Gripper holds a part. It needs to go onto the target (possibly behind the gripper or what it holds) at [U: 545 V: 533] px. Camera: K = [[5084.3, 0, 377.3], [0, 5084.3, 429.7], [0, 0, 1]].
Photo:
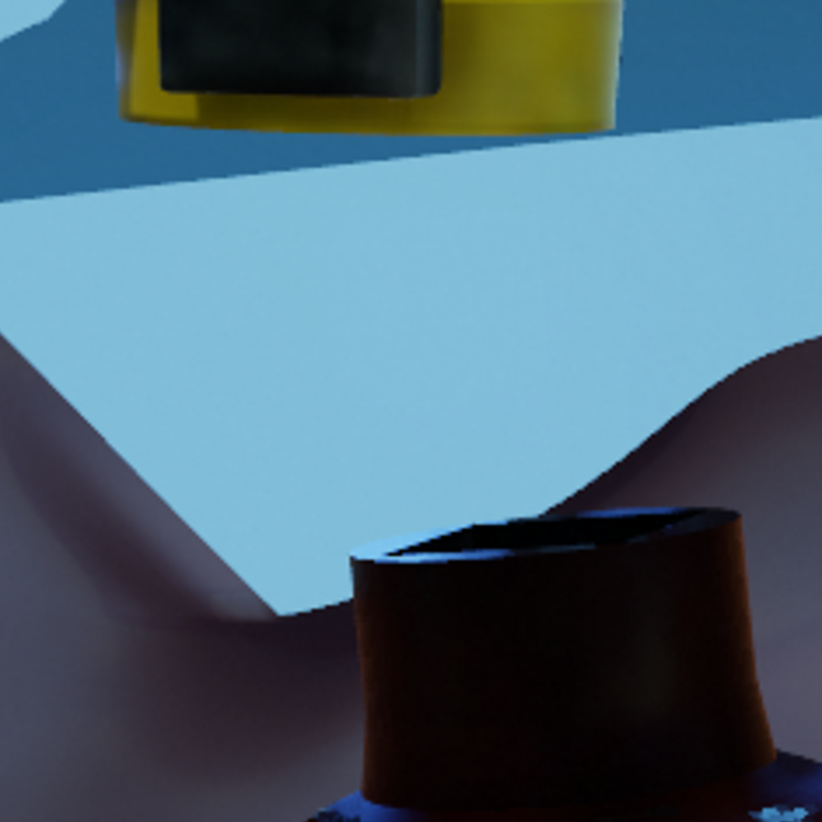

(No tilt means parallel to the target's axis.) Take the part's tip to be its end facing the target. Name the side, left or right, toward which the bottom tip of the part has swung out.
left
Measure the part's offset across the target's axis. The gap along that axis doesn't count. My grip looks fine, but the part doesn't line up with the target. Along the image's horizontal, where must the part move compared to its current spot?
To the right of it.
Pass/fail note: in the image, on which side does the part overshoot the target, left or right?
Left
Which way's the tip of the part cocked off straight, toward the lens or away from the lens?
Away
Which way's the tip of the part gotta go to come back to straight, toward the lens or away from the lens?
Toward
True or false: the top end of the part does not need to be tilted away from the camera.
False
